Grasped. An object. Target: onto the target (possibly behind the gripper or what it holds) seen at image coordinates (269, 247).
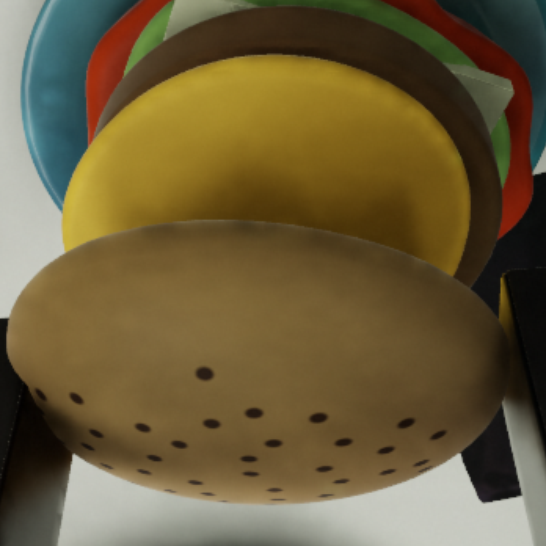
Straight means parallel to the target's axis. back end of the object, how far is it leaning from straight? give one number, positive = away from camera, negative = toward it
+21°
